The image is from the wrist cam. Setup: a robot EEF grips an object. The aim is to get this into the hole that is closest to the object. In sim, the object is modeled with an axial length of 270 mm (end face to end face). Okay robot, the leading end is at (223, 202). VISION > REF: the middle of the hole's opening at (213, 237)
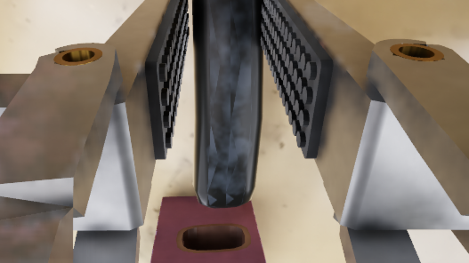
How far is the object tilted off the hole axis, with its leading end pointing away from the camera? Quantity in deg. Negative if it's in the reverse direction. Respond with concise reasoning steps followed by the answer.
If it were straight, the object would be seen about 56° from end-on
It's seen about 52° from end-on
Its back end leans 56 - 52 = 4° nearer to the camera, so its leading end points further from the camera
Final answer: 4
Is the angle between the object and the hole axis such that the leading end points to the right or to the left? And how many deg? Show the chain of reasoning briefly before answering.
Leading end at (223, 202)
50 mm back along its center line: (224, 92)
If it were straight, that would be at (222, 89)
The difference has a component of 1.4 px to the right
At about 2.65 px/mm, that's 1.4 / 2.65 = 0.5 mm
Its back end leans asin(0.5 / 50) = 1° that way, so its leading end points to the left
Final answer: Left, 1 deg
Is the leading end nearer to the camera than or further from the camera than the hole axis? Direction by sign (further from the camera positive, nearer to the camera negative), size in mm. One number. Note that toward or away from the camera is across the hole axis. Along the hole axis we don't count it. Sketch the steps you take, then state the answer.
Leading end at (223, 202), hole at (213, 237)
Gap along the axis ≈ 15.5 mm
Pushed straight in, it lands at (223, 232)
Its miss has a component of 4.7 px further from the camera
Scale that way ≈ 1.52 px/mm
Offset = 4.7 / 1.52 = 3.1 mm
Final answer: 3.1
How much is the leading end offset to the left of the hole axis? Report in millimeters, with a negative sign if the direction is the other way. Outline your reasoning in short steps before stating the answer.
Leading end at (223, 202), hole at (213, 237)
Gap along the axis ≈ 15.5 mm
Pushed straight in, it lands at (223, 232)
Its miss has a component of 10.5 px to the right
Scale that way ≈ 2.29 px/mm
Offset = 10.5 / 2.29 = 4.6 mm
Final answer: -4.6
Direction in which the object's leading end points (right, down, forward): [0.01, 0.93, 0.38]
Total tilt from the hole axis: 5 deg
